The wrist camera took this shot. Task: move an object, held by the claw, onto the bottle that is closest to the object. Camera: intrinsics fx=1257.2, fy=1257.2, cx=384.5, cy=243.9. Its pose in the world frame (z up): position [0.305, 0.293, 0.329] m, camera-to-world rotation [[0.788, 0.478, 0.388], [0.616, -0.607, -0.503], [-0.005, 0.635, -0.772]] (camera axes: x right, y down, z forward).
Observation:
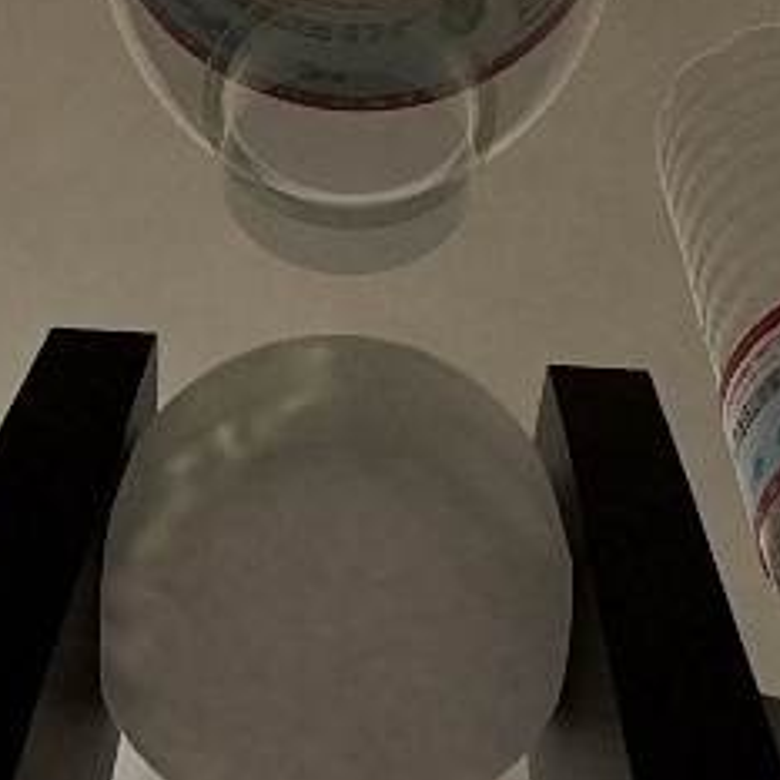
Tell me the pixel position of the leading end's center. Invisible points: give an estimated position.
(335, 543)
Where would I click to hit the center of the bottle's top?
(347, 178)
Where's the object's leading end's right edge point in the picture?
(556, 551)
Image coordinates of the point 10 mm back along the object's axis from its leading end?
(332, 626)
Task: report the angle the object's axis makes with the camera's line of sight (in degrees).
27 deg
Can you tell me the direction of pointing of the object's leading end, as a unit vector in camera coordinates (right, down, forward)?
[-0.02, -0.23, 0.97]
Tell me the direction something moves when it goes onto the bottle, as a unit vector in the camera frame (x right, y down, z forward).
[0.01, -0.64, 0.77]
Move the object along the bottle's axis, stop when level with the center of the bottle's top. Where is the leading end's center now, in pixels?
(351, 183)
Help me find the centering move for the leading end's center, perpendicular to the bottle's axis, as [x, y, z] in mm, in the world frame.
[-0.6, 0.2, 0.0]
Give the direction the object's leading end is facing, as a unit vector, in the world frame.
[0.25, -0.36, -0.90]
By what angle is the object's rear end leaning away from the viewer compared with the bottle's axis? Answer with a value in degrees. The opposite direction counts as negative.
-26
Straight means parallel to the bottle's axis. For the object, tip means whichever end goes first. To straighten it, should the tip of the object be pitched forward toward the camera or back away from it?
The tip should be pitched forward toward the camera.
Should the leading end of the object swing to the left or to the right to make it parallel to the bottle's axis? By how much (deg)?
0 deg
